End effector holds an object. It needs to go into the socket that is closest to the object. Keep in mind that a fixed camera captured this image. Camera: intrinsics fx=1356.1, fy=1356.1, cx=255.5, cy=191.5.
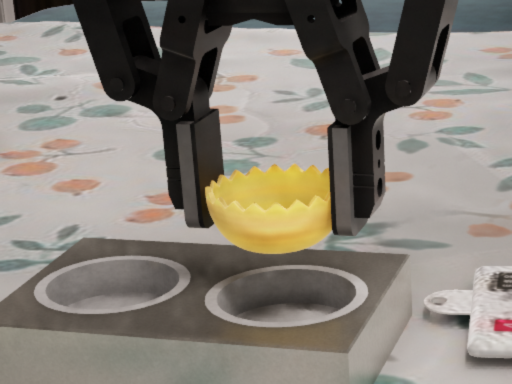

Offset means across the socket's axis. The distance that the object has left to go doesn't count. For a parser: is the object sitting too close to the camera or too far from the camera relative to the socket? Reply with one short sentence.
It is too far from the camera.
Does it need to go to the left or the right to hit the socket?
right
